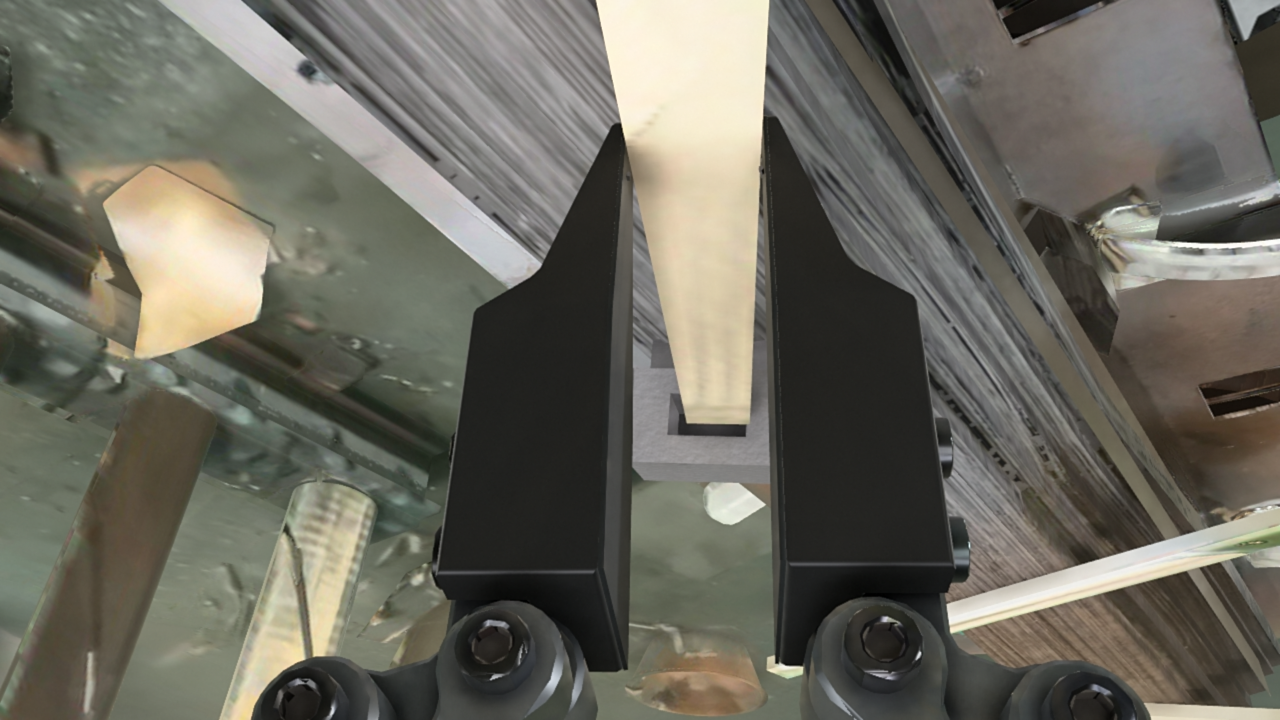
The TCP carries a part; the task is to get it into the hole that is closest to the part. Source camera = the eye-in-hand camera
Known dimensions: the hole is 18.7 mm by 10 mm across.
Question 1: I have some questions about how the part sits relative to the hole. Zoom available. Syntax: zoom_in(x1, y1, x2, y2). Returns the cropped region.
zoom_in(640, 300, 830, 490)
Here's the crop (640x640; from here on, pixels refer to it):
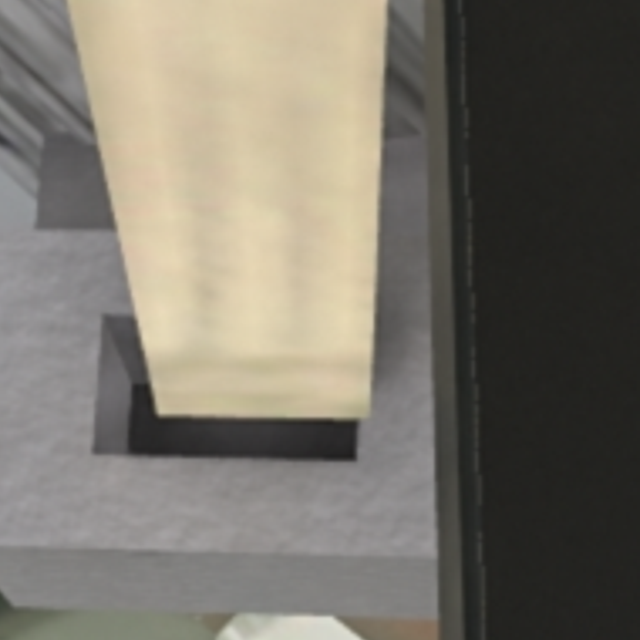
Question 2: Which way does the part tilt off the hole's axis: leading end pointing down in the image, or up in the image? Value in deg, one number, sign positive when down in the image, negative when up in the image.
+3
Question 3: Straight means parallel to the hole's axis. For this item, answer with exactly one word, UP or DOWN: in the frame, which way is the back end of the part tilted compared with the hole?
UP
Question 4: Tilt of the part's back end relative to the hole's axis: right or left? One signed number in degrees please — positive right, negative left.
+1
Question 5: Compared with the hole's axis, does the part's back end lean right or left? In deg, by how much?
right, 1 degree
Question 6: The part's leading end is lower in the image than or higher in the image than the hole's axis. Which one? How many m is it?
higher, 0.0003 m
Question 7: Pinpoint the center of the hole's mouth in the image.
(228, 387)
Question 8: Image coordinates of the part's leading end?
(266, 374)
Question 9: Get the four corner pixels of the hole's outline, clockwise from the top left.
(97, 314), (364, 319), (361, 462), (91, 455)
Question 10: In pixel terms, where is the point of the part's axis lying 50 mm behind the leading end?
(253, 171)
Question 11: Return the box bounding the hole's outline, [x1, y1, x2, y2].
[91, 314, 364, 462]
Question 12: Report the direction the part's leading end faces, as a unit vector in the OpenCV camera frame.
[0.08, 0.27, 0.96]
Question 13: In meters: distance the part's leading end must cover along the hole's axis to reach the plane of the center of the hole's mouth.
Unclear when looking along the axis: about 0.0000 to 0.0070 m. A look from the side would help.
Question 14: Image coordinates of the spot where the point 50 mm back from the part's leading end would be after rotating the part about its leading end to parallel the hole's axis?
(231, 211)
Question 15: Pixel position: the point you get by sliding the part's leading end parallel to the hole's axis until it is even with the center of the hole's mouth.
(267, 381)
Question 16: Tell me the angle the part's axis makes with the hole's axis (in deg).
3 degrees
